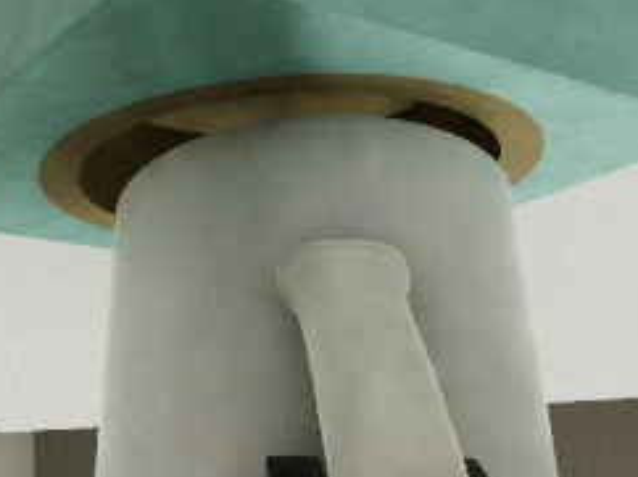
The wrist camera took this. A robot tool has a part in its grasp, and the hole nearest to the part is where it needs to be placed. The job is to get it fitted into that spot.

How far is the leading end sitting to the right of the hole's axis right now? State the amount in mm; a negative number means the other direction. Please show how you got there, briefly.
Leading end at (309, 210), hole at (285, 175)
Gap along the axis ≈ 8.8 mm
Pushed straight in, it lands at (307, 163)
Its miss has a component of 22.1 px to the right
Scale that way ≈ 5.49 px/mm
Offset = 22.1 / 5.49 = 4.0 mm
=> 4.0
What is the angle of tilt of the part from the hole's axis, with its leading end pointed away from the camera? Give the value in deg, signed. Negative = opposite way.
8
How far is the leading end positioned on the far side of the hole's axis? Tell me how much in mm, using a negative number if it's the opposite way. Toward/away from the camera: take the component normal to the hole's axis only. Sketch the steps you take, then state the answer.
Leading end at (309, 210), hole at (285, 175)
Gap along the axis ≈ 8.8 mm
Pushed straight in, it lands at (307, 163)
Its miss has a component of 10.4 px nearer to the camera
Scale that way ≈ 1.81 px/mm
Offset = 10.4 / 1.81 = 5.7 mm
=> -5.7
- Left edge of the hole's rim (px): (80, 189)
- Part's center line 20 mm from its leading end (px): (313, 313)
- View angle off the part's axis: 65°
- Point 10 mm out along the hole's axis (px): (288, 227)
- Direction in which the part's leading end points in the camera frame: [0.00, -0.96, 0.29]
